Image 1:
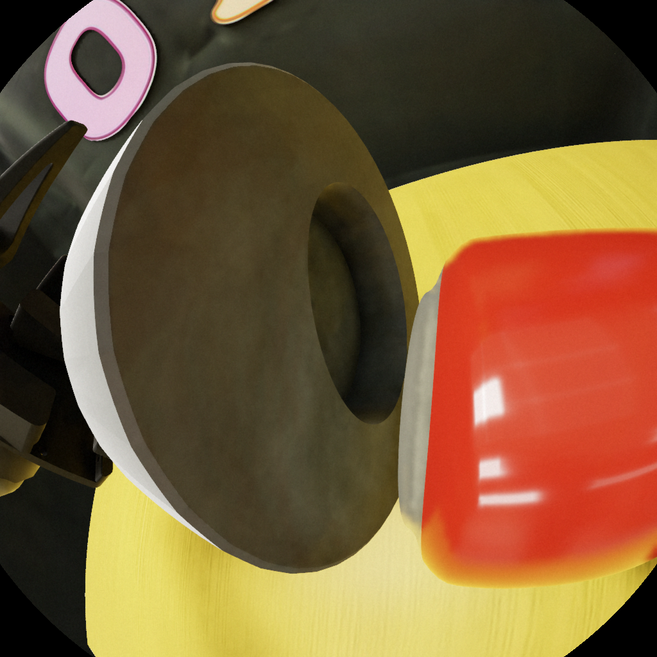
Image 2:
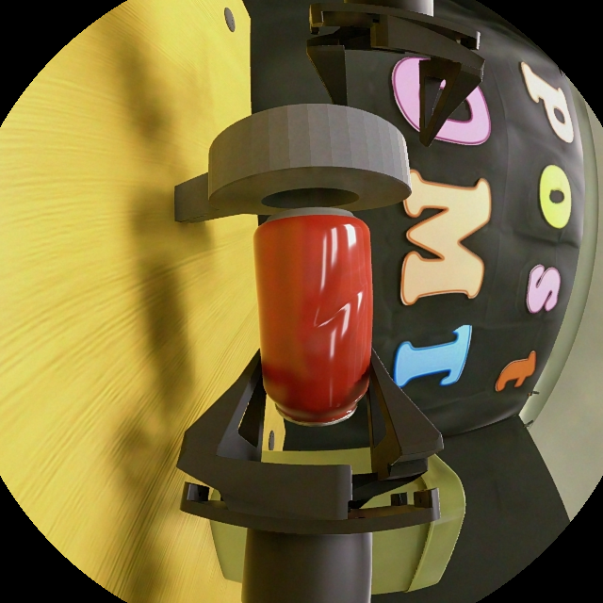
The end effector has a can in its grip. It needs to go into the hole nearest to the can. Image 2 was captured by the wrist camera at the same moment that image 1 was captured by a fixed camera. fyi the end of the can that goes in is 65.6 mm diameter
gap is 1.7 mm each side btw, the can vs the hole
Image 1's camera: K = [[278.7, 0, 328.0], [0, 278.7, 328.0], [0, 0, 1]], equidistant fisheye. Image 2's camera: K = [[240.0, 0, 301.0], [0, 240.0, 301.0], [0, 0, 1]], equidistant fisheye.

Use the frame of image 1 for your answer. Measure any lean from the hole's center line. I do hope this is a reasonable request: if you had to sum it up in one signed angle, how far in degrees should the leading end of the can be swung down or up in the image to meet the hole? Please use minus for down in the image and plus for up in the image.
-4°
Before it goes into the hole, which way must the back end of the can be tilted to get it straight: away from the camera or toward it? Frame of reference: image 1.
The back end must be tilted 2° away from the camera.
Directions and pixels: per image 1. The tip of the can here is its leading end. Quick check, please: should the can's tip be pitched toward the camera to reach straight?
Yes
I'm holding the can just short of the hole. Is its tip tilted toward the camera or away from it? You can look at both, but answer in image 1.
Away from the camera.
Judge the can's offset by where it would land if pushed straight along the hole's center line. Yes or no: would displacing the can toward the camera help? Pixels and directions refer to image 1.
No
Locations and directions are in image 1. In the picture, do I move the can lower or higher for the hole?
Move it higher in the picture.
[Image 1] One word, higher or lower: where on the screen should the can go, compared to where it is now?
higher
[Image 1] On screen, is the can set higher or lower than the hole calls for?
lower
